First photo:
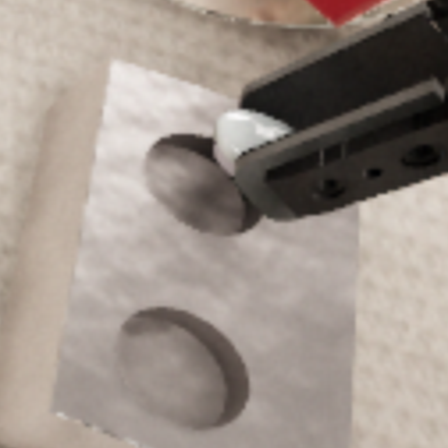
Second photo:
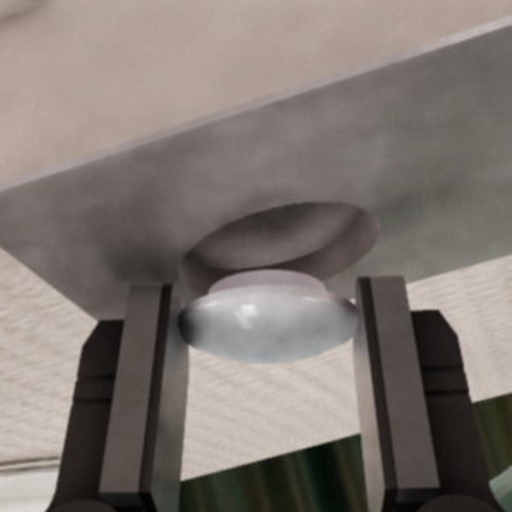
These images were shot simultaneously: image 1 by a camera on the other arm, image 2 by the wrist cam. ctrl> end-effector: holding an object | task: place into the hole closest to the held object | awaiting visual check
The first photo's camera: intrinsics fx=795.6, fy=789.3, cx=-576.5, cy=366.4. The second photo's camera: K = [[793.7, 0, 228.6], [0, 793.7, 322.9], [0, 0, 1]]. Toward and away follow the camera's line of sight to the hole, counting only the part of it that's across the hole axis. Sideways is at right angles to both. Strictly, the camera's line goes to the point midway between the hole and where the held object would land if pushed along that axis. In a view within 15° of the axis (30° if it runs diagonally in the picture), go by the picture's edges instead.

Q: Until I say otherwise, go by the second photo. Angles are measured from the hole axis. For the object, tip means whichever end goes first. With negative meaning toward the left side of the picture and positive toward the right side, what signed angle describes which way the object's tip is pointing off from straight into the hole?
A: +10.7°
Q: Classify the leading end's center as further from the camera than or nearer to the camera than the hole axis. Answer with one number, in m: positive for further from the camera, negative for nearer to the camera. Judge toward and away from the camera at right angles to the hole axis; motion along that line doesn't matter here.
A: -0.0039
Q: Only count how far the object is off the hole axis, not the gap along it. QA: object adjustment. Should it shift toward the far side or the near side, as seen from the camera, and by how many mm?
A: Far side, 3.9 mm
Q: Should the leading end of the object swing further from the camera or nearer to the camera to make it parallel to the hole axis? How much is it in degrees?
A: nearer, 1.6°
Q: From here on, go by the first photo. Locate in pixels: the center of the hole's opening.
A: [204, 183]
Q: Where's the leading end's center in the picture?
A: [246, 164]
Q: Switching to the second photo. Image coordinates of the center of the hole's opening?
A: [279, 255]
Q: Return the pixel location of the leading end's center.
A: [267, 294]
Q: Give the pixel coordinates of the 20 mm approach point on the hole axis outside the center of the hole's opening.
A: [307, 364]
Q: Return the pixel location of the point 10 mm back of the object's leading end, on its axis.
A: [268, 352]
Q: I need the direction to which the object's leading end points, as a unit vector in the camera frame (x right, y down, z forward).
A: [-0.01, -0.93, 0.36]
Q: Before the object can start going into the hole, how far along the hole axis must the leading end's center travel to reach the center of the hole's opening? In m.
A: 0.0079 m
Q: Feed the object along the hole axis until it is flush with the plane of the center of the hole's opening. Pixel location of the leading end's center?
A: [256, 251]
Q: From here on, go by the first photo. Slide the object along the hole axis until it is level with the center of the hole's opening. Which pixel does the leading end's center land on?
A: [219, 179]
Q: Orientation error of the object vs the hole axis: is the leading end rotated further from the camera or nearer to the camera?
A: nearer
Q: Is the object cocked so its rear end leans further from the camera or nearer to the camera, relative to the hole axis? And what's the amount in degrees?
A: further, 10.0°
